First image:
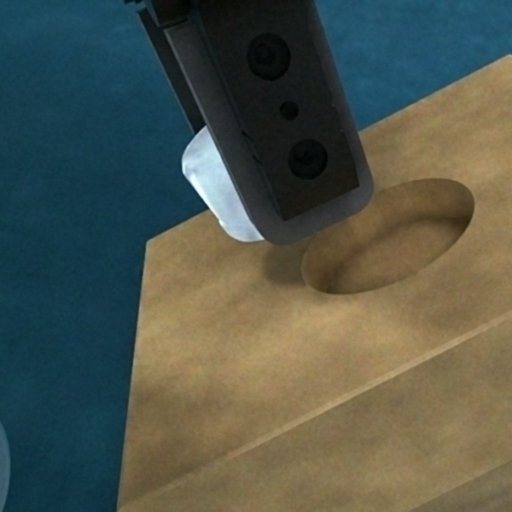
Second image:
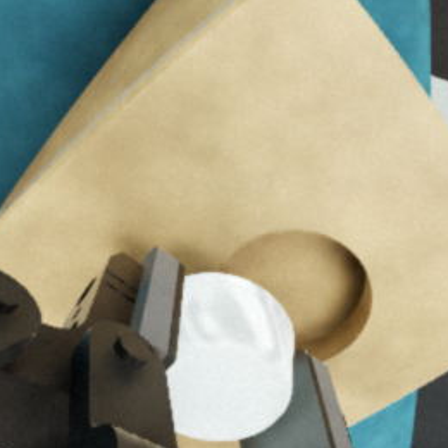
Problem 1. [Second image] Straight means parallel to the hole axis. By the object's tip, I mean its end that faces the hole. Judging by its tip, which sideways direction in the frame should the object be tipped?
Left
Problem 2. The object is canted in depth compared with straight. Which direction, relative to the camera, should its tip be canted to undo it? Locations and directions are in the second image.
Away from the camera
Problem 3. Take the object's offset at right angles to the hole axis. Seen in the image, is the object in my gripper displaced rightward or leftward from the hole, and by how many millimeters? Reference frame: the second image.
Leftward, 15.9 mm
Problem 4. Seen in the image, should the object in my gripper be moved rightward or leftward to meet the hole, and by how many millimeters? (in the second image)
Rightward, 15.9 mm
